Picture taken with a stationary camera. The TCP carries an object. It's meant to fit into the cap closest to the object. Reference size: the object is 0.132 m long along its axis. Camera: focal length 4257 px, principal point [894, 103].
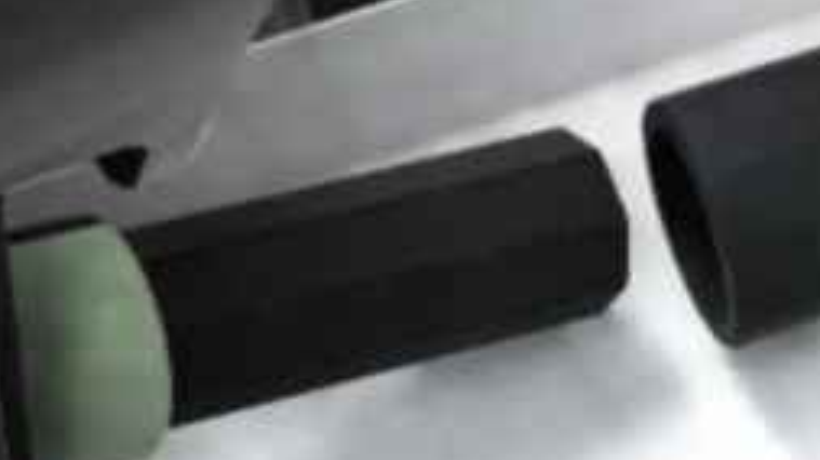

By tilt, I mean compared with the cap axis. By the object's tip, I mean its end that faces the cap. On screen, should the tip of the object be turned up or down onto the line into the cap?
up
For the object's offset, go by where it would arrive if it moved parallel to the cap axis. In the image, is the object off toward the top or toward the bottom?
Top
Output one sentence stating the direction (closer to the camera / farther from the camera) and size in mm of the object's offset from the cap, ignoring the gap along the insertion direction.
The object is 4 mm farther from the camera.
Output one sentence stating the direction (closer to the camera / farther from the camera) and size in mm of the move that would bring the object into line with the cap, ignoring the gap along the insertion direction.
Move it 4 mm closer to the camera.
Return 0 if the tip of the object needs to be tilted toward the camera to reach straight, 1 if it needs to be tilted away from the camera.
0
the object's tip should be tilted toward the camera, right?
yes
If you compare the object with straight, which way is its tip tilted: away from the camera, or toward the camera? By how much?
Away from the camera, 19 degrees
